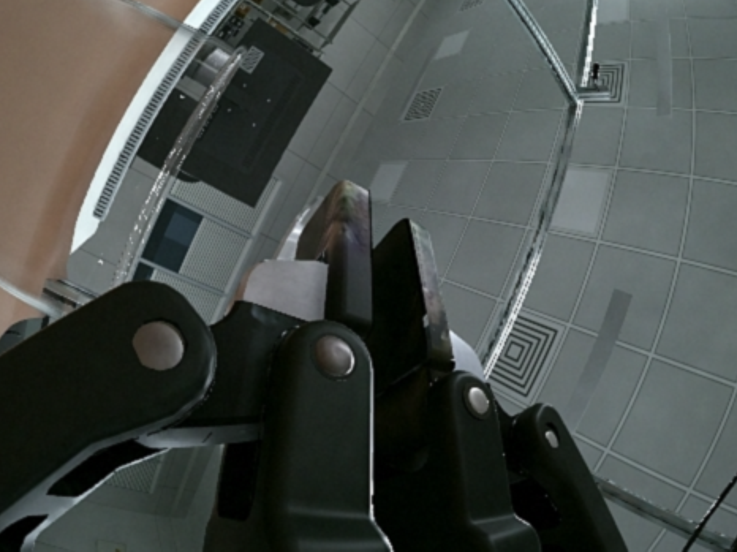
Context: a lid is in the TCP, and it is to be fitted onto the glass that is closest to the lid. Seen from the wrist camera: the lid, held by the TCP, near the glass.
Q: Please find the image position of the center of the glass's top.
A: (162, 192)

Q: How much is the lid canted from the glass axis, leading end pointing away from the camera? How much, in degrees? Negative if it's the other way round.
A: 14

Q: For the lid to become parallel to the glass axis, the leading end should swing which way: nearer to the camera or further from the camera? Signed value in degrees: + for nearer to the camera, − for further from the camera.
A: 14

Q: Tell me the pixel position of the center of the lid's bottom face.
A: (260, 334)

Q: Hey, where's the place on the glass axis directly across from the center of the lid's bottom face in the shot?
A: (289, 255)

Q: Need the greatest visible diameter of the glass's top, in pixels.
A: 337

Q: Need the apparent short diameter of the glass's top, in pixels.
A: 19

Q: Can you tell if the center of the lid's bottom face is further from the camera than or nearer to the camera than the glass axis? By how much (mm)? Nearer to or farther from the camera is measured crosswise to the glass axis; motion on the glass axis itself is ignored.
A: Unclear from this view: probably between 11 mm nearer and 5 mm further. I'd look again from closer, or from another side.

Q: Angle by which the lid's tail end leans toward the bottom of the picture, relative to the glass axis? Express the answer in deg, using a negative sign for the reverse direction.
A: -1

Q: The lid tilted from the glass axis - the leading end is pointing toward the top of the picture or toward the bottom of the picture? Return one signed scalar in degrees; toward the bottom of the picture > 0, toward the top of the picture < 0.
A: 1

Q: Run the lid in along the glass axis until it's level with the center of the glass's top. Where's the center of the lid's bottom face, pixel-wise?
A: (124, 283)

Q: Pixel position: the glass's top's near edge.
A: (183, 160)

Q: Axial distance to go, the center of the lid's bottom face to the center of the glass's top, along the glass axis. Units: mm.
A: 48 mm
